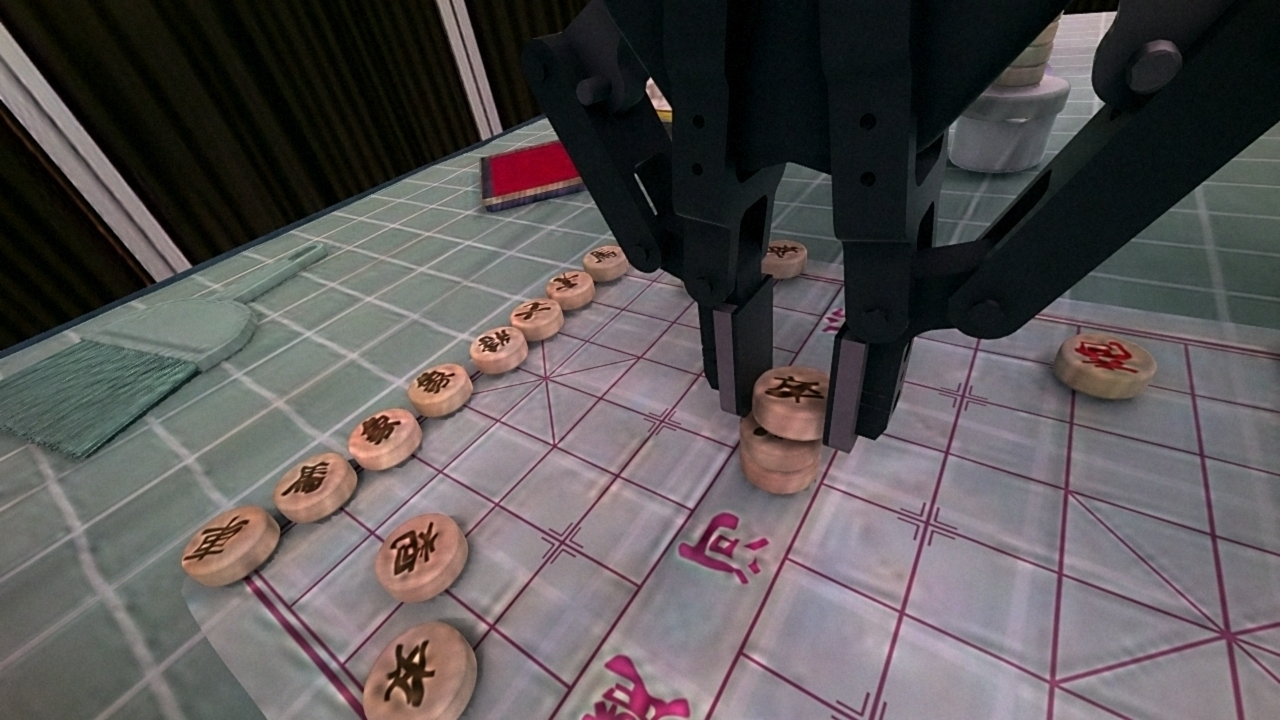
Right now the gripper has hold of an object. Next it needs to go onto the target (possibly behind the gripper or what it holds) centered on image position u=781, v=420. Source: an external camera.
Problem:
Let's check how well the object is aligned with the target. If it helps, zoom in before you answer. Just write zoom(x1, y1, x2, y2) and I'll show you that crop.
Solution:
zoom(720, 310, 930, 520)
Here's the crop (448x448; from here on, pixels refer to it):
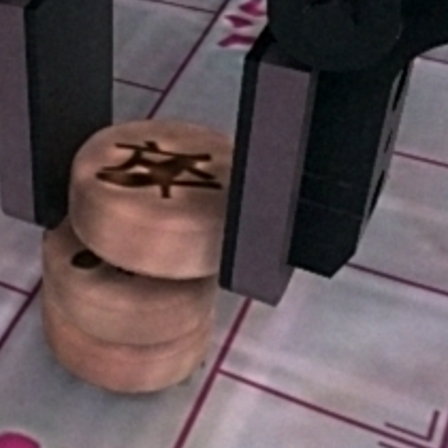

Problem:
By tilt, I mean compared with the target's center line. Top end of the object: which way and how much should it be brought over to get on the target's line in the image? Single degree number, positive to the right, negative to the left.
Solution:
-3°

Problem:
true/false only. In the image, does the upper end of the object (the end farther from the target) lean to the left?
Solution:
false

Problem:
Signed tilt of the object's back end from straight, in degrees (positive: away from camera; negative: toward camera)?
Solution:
+9°

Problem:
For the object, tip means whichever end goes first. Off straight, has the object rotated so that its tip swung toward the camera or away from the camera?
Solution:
Toward the camera

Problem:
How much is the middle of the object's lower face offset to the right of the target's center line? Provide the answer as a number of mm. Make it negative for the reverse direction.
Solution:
+4.0

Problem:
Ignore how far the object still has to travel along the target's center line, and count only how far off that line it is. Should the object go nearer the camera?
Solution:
No
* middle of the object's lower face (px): (161,224)
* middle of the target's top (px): (130,235)
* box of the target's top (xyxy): [42, 176, 222, 303]
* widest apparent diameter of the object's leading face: 191 px
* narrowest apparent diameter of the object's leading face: 108 px
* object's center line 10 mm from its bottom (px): (168,164)
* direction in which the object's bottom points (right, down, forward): [0.07, 0.86, 0.51]
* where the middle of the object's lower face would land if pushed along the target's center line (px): (159,248)
